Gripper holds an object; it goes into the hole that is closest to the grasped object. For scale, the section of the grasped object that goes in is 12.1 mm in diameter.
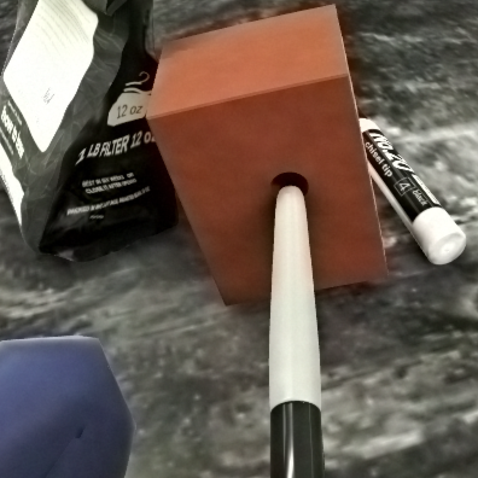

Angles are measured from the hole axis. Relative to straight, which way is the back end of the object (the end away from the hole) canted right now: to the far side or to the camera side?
Far side
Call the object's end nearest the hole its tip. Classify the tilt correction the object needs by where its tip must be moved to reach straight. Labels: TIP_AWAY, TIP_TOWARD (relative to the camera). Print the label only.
TIP_AWAY
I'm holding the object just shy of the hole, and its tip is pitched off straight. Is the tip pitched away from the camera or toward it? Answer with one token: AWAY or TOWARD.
TOWARD
